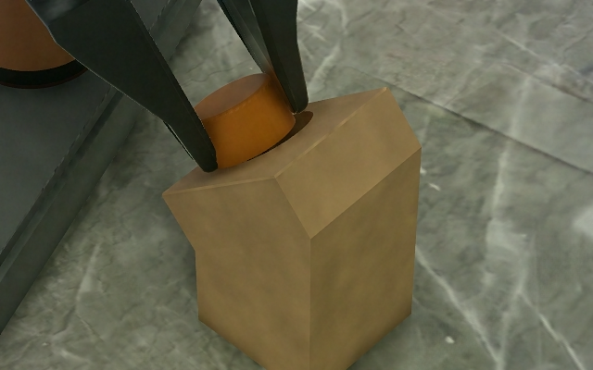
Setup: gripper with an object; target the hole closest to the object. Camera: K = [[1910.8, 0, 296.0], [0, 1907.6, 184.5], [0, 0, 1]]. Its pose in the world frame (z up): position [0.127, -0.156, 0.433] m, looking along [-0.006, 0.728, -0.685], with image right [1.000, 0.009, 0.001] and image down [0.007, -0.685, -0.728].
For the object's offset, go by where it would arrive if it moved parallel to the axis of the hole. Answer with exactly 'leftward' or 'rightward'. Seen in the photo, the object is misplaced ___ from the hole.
leftward

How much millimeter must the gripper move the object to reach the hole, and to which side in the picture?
4.8 mm to the right

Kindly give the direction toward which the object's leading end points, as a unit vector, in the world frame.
[0.46, -0.33, -0.82]

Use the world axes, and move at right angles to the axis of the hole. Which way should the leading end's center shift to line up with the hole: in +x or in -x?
+x

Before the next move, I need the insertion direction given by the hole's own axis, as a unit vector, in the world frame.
[0.49, -0.39, -0.78]

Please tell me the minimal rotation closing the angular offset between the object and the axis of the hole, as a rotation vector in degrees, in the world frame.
[-4, -2, -1]

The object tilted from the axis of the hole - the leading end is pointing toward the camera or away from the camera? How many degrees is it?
4° away

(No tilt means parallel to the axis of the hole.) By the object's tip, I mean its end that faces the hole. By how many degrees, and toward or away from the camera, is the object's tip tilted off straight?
4 degrees, away from the camera.

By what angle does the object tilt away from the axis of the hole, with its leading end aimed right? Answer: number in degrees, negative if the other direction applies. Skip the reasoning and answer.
-1

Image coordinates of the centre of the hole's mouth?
(269, 137)

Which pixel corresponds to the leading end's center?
(252, 141)

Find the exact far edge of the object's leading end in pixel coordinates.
(245, 129)

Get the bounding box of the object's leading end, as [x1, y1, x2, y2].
[209, 115, 295, 168]

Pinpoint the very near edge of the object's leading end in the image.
(259, 154)

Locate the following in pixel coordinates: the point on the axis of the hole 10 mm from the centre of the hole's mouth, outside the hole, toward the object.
(252, 108)

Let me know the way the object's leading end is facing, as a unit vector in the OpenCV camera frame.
[0.46, 0.83, 0.32]

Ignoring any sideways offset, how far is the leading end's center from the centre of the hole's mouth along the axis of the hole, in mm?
1.6 mm

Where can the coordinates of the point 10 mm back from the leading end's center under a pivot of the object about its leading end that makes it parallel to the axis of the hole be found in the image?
(235, 112)

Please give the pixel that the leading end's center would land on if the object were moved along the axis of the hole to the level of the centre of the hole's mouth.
(255, 146)
